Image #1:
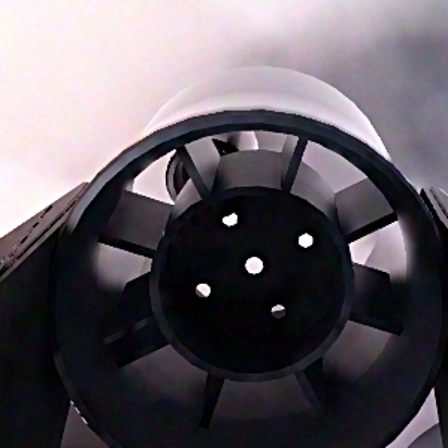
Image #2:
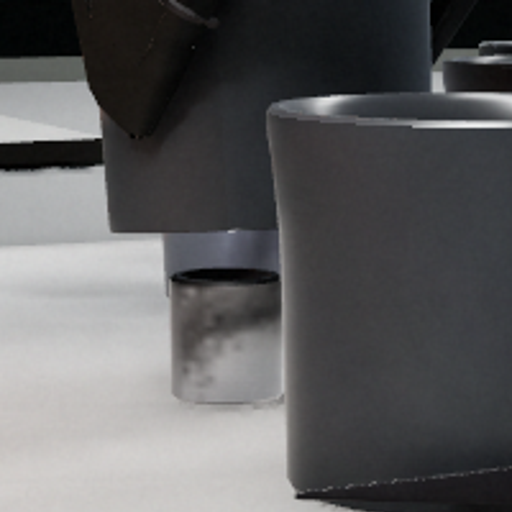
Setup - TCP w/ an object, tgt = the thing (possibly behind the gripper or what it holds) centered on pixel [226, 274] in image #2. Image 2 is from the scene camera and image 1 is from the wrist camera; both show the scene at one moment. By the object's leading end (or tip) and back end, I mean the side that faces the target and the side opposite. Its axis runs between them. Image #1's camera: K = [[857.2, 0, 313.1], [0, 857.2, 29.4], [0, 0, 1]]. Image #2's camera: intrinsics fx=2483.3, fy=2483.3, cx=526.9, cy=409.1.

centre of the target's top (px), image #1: [208, 180]
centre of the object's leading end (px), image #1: [260, 197]
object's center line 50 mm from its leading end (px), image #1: [250, 311]
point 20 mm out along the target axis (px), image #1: [195, 223]
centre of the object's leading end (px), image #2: [273, 224]
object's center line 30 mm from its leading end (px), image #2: [263, 35]
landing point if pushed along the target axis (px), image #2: [274, 267]
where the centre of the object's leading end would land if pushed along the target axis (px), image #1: [262, 183]
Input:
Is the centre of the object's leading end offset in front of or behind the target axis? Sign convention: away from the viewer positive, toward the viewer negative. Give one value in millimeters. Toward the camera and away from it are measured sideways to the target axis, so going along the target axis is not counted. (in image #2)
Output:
7.9
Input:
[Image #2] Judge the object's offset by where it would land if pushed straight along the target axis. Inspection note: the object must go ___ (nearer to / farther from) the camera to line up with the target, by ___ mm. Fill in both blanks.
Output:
Nearer to, 7.9 mm
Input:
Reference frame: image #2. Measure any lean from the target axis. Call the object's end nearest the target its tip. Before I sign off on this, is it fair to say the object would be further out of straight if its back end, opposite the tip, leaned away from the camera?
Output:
Yes
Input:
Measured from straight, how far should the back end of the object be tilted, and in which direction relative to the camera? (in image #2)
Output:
5°, toward the camera
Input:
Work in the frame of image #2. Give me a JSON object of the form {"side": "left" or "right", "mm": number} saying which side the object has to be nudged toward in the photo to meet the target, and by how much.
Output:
{"side": "left", "mm": 7.6}
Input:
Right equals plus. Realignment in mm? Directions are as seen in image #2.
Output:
-7.6 mm
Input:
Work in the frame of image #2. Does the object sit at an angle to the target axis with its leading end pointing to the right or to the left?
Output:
right
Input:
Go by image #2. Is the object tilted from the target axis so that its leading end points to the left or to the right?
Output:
right
